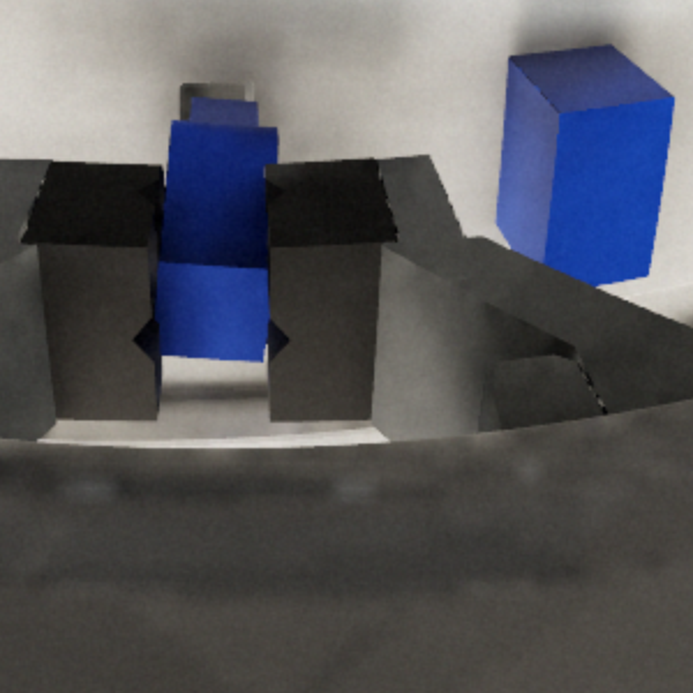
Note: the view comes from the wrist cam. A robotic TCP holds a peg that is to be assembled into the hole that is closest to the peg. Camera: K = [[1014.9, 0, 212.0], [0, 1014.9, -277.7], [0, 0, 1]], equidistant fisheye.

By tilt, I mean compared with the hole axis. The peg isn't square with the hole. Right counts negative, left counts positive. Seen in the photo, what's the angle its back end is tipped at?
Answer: 4°

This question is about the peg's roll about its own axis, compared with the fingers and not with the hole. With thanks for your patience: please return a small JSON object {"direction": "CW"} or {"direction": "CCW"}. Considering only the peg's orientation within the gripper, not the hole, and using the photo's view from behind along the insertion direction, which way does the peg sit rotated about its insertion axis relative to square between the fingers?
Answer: {"direction": "CW"}

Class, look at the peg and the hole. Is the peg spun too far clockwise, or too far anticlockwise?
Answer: clockwise

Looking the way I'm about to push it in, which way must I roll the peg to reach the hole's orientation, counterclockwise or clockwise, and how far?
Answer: Counterclockwise, 5°.

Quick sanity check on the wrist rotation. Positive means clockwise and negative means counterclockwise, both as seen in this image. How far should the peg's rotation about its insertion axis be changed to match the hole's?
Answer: -5°
